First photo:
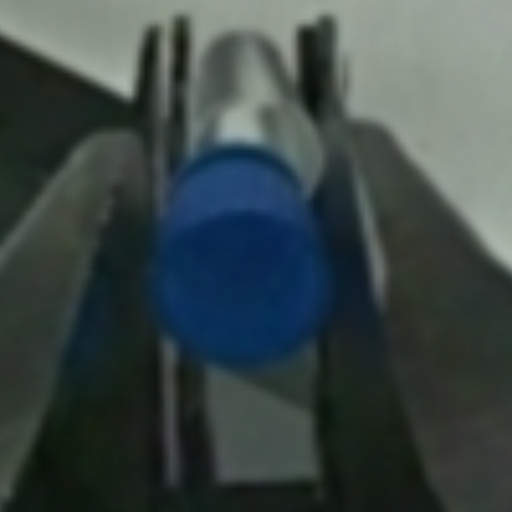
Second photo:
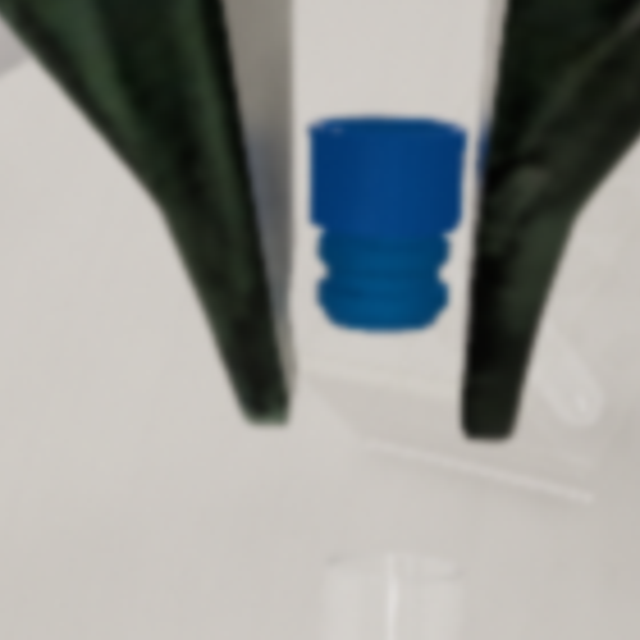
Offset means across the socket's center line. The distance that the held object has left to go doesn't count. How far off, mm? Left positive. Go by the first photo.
2 mm
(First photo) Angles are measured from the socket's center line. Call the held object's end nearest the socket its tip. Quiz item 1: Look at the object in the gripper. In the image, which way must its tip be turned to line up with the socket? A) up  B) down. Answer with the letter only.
B
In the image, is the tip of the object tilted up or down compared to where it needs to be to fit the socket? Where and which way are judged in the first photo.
up
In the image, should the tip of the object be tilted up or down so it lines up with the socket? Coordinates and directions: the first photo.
down
